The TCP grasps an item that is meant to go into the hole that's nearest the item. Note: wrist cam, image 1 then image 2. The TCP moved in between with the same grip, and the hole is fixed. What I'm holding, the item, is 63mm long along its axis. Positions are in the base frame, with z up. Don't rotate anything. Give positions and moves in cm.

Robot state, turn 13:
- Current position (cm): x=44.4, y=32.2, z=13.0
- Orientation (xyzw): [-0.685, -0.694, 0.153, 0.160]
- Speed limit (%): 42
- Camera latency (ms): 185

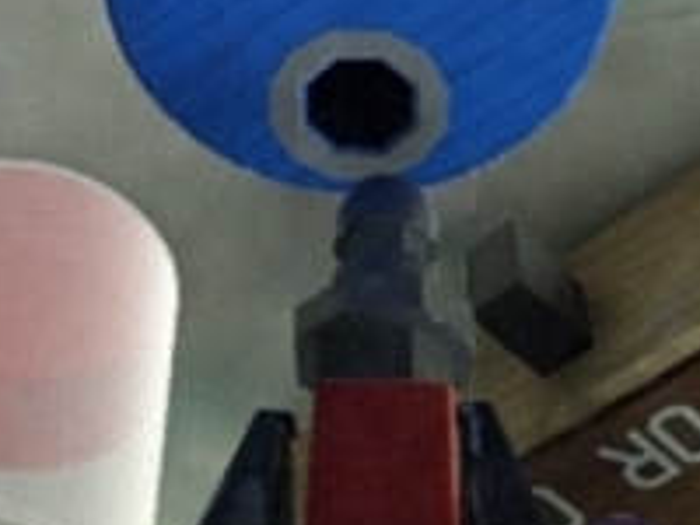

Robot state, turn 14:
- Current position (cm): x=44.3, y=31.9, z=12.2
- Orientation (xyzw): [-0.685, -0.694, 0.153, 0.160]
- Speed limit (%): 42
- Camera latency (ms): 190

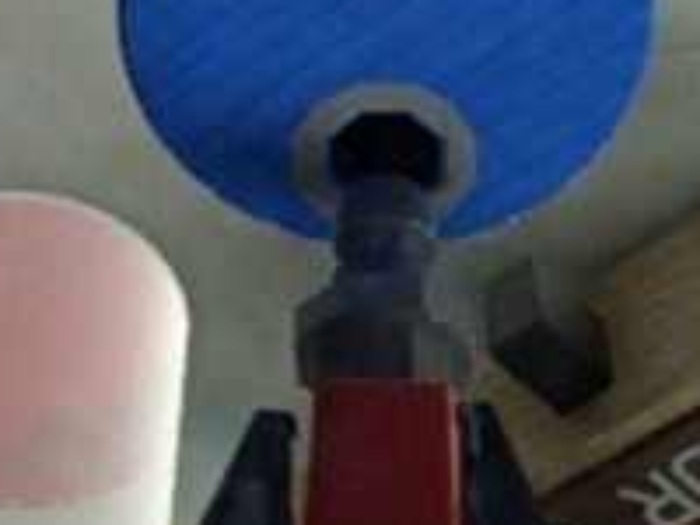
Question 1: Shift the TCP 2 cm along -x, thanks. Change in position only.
x=-2.0, y=0.0, z=0.0

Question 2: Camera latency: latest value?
190 ms

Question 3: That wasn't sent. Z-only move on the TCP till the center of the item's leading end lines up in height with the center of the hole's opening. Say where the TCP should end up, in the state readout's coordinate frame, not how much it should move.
x=44.3, y=31.9, z=11.9
